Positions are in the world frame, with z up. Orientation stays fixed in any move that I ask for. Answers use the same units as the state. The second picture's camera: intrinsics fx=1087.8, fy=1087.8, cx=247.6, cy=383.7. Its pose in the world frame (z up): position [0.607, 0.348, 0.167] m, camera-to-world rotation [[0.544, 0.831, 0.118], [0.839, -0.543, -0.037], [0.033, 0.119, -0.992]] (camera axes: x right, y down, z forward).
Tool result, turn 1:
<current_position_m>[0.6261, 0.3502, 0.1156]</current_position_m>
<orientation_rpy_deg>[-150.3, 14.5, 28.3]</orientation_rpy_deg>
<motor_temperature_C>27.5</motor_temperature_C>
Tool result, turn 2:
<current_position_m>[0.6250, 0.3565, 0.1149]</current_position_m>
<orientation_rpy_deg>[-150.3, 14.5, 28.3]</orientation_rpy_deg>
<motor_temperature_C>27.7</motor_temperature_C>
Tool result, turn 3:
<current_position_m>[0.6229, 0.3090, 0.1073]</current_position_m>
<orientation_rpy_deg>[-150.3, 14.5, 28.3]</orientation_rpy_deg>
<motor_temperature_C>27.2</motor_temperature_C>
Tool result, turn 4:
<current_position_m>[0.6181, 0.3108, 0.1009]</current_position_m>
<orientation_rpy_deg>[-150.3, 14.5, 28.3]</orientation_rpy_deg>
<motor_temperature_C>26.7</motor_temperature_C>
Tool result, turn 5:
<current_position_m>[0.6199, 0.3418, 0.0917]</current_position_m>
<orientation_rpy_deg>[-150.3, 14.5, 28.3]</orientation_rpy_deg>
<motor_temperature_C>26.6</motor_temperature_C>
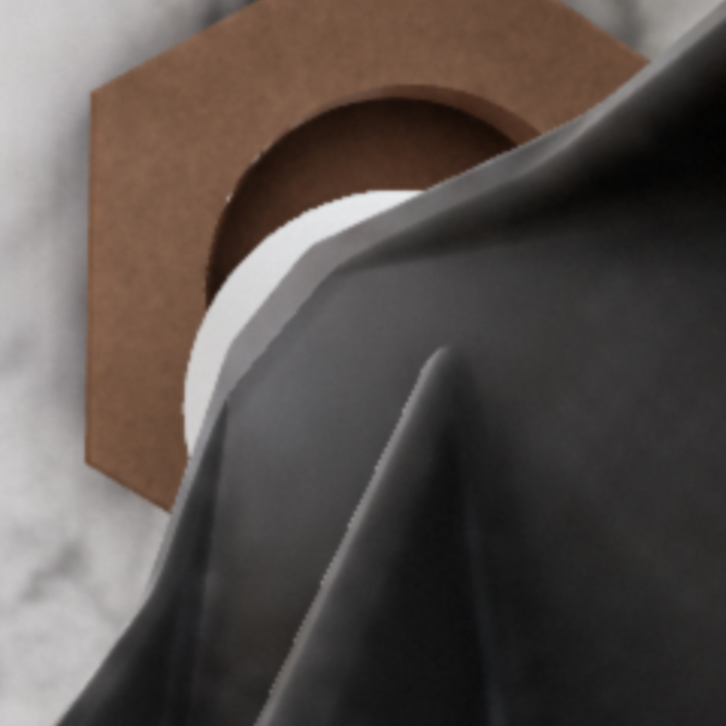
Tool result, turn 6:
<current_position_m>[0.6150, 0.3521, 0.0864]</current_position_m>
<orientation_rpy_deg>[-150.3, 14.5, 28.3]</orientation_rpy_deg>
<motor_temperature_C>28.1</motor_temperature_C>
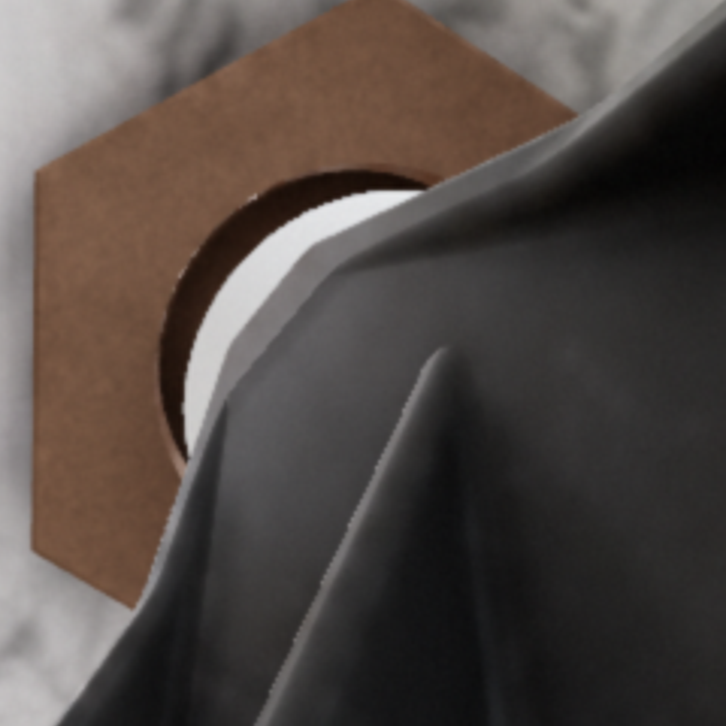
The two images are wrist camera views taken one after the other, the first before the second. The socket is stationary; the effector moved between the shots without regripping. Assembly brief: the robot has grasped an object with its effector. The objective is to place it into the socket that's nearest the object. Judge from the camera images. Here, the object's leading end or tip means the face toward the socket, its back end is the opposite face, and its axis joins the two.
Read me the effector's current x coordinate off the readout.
0.6150 m

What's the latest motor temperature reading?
28.1 C

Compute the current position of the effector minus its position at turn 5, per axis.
[-0.0049, 0.0103, -0.0053]

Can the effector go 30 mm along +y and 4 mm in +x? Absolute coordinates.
[0.6190, 0.3821, 0.0864]
